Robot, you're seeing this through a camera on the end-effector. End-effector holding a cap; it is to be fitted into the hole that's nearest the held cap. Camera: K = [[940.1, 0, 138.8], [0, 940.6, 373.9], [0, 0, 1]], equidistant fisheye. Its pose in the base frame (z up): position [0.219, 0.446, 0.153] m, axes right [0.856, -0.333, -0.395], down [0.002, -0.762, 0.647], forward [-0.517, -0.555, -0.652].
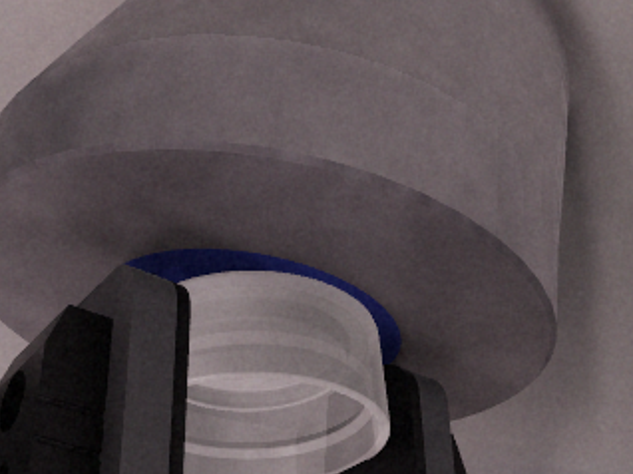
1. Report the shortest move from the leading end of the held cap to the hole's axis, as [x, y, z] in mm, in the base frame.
[-3.5, -5.8, -2.8]
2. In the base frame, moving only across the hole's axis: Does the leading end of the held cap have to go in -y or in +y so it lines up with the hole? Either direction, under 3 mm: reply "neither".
-y
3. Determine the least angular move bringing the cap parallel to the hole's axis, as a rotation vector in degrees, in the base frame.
[1, -11, -5]
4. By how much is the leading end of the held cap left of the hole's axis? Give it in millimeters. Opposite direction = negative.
-0.2
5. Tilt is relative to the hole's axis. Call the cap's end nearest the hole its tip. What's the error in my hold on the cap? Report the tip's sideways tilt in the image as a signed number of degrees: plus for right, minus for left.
-10°
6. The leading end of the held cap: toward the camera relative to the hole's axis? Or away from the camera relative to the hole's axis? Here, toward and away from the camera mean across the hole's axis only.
toward
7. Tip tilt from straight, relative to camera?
7° away from the camera.
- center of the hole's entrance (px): (249, 326)
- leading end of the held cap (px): (248, 340)
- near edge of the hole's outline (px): (259, 269)
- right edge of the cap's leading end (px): (375, 344)
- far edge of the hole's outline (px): (240, 371)
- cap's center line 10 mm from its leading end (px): (249, 415)
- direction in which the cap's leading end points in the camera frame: [0.04, -0.89, 0.46]
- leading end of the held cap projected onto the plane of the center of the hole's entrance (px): (255, 302)
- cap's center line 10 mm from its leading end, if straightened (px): (234, 417)
